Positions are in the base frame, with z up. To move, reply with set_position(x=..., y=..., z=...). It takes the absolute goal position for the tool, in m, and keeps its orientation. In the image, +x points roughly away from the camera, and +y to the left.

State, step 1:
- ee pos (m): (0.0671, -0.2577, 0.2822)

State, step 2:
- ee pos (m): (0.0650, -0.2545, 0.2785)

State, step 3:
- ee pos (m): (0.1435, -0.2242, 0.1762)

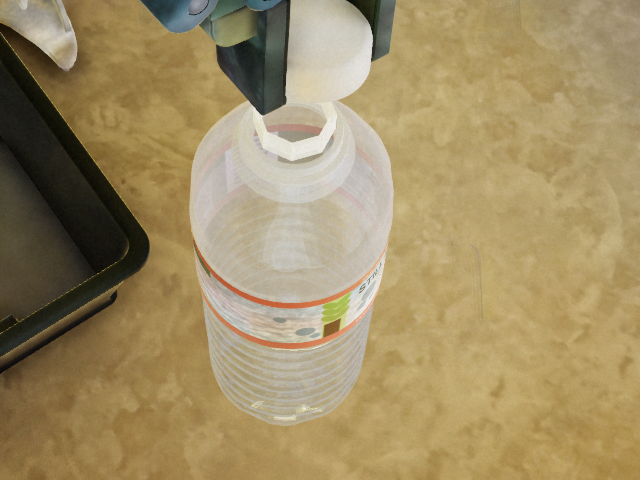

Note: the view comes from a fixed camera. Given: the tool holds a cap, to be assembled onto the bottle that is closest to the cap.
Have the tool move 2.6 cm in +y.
set_position(x=0.1435, y=-0.1982, z=0.1762)
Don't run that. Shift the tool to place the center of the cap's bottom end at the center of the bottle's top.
set_position(x=0.1480, y=-0.2197, z=0.1451)
